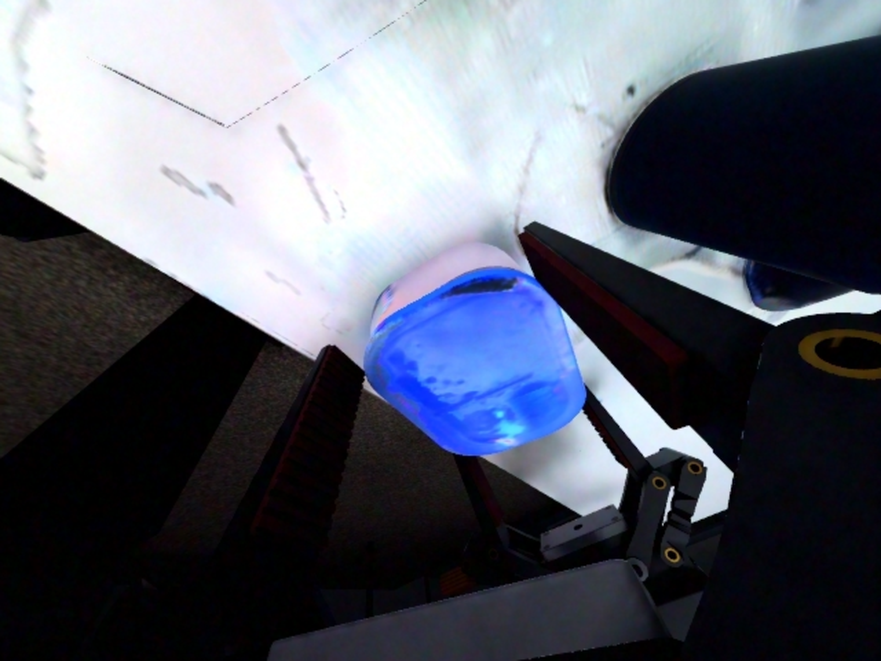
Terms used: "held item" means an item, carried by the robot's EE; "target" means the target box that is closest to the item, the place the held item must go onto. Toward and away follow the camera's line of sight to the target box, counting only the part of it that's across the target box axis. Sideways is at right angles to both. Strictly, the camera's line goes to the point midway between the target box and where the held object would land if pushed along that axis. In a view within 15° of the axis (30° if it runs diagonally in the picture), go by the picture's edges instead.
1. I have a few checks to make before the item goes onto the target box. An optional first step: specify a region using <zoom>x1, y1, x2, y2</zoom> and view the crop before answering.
<zoom>300, 90, 700, 490</zoom>
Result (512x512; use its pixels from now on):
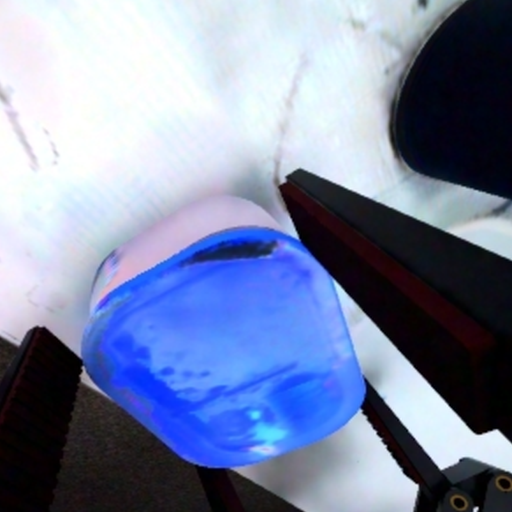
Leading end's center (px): (236, 376)
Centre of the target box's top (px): (234, 367)
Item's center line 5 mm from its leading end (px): (239, 385)
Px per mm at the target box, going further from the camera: 1.4
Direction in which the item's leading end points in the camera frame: [-0.10, -0.61, 0.79]
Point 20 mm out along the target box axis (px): (250, 402)
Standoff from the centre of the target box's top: 5.6 mm
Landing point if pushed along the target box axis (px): (232, 367)
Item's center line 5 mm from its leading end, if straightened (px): (240, 385)

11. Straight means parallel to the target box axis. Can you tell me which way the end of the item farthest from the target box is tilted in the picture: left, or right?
Left

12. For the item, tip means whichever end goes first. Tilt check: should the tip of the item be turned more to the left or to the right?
left

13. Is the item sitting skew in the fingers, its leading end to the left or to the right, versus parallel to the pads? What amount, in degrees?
Can't tell exactly from this view: probably between 17 degrees left and 12 degrees right. I'd look again from closer, or from another side.
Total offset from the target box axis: 0.8 mm
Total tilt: 5 degrees
